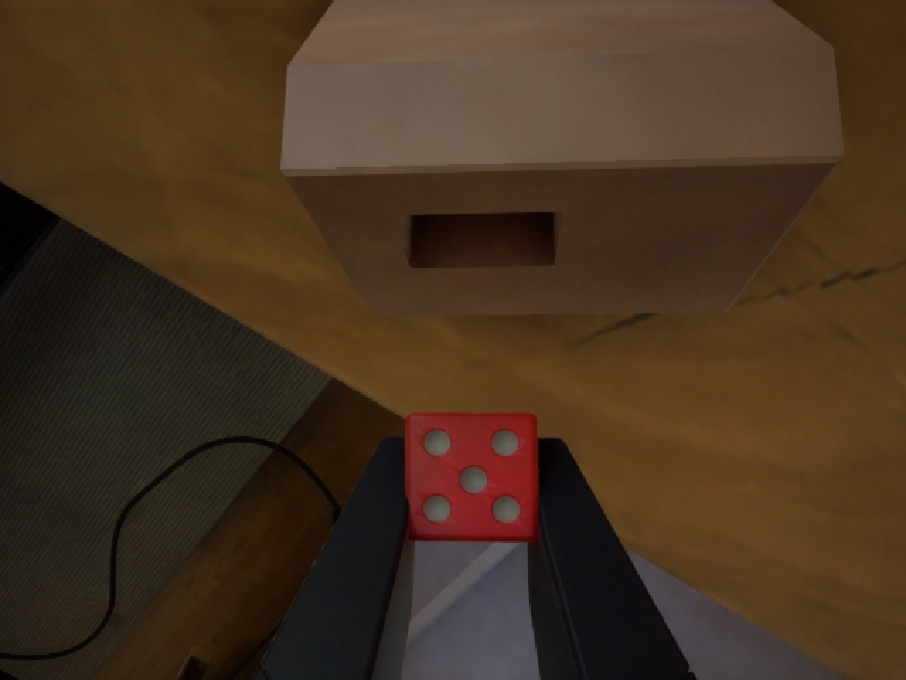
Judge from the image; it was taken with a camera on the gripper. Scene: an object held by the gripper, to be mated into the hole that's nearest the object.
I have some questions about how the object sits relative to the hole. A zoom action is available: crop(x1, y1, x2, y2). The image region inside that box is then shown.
crop(240, 30, 740, 530)
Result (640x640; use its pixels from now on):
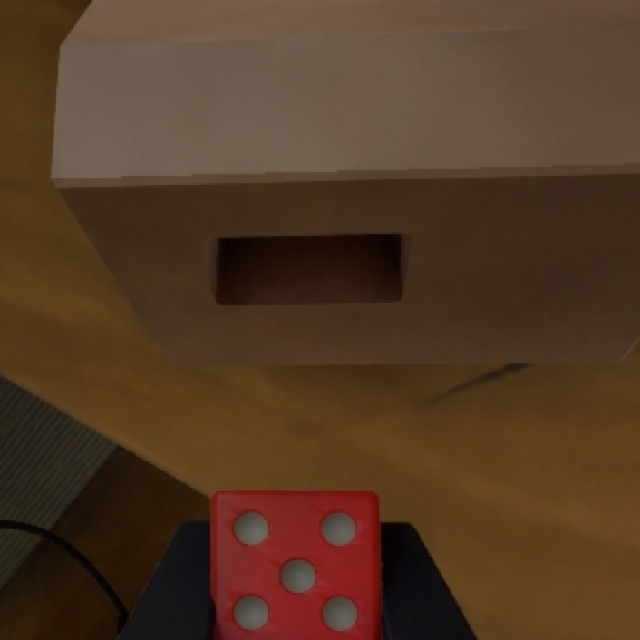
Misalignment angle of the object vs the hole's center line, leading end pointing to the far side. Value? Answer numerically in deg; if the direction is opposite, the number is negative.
-2.0
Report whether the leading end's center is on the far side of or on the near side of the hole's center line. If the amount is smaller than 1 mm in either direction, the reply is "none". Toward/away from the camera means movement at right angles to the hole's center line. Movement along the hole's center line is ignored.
Far side
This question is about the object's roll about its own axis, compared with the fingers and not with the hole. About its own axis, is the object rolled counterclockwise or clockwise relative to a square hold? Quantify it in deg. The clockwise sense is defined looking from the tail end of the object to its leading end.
Counterclockwise, 4.0°
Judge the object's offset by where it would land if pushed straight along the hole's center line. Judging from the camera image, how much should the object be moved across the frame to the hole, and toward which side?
0.8 mm toward the right
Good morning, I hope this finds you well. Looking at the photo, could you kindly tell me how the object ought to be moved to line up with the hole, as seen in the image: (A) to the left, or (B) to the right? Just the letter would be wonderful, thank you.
B
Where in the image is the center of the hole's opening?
(306, 272)
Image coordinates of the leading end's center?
(296, 499)
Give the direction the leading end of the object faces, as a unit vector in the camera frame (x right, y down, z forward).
[0.01, -0.98, 0.22]
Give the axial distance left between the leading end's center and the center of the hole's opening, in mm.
19.5 mm
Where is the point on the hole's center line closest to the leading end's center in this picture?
(304, 480)
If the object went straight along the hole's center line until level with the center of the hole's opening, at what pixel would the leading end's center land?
(297, 309)
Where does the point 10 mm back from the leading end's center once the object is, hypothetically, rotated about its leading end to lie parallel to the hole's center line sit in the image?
(295, 603)
